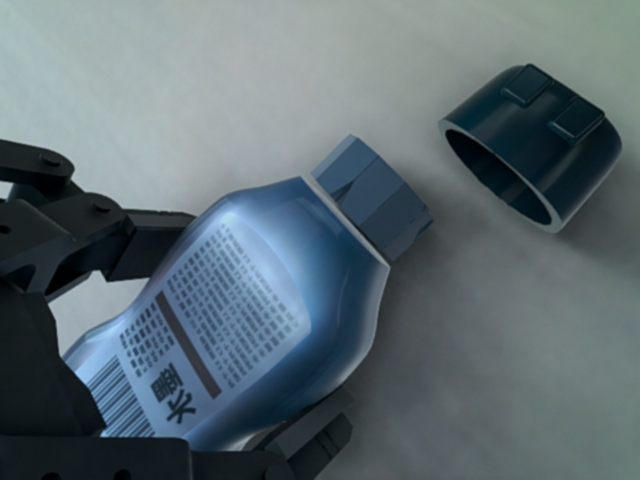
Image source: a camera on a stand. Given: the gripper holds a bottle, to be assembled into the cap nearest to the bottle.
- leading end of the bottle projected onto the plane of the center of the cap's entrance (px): [438, 132]
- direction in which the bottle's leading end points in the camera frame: [0.72, -0.68, -0.13]
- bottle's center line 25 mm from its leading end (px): [329, 238]
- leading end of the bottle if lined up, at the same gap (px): [442, 226]
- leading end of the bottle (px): [392, 178]
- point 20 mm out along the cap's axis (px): [436, 232]

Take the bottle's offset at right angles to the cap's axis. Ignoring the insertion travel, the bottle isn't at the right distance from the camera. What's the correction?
Bring it closer to the camera.

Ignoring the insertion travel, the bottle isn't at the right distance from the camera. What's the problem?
It's too far from the camera.

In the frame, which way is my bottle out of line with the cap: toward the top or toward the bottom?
top
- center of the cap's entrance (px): [495, 177]

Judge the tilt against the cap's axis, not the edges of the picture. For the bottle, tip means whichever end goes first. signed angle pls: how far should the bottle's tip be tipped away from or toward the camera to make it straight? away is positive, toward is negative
-4°

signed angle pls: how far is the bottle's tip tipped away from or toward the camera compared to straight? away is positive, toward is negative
+4°
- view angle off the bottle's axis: 84°
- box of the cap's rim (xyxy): [445, 129, 551, 225]
